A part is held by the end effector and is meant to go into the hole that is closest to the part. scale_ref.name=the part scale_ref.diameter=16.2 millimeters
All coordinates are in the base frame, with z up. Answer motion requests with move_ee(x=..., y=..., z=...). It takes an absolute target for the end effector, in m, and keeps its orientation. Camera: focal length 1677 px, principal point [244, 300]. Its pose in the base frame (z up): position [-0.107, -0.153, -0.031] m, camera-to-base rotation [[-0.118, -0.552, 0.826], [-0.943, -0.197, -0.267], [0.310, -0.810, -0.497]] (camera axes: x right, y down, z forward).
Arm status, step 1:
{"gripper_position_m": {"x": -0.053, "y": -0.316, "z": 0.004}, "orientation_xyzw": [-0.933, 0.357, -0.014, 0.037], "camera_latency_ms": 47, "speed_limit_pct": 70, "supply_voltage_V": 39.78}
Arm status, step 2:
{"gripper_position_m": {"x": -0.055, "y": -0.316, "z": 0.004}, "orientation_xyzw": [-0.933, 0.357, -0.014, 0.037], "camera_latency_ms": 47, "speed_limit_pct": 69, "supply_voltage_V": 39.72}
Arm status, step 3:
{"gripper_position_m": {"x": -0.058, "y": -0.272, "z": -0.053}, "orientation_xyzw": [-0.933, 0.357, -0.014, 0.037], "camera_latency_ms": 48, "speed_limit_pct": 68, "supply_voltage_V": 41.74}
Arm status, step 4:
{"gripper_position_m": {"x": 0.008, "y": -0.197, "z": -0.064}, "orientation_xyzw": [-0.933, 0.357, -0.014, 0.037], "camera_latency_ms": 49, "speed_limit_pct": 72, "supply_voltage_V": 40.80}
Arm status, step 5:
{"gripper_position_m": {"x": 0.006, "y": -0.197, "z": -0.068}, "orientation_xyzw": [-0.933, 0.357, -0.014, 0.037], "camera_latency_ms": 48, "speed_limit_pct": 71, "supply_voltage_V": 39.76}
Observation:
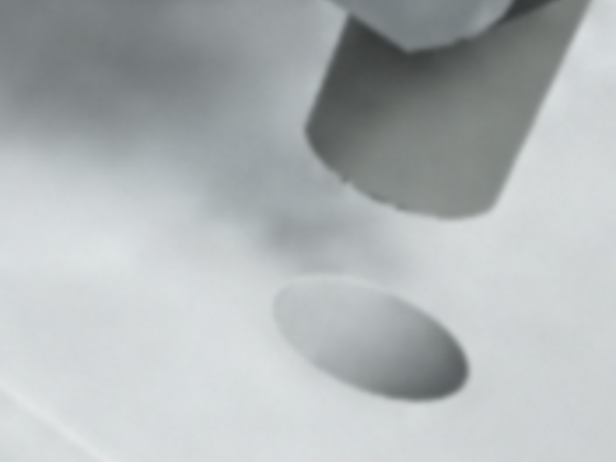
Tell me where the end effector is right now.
{"x": 0.006, "y": -0.197, "z": -0.068}

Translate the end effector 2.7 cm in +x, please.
move_ee(x=0.033, y=-0.197, z=-0.068)

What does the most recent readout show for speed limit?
71%

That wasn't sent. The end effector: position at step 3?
{"x": -0.058, "y": -0.272, "z": -0.053}
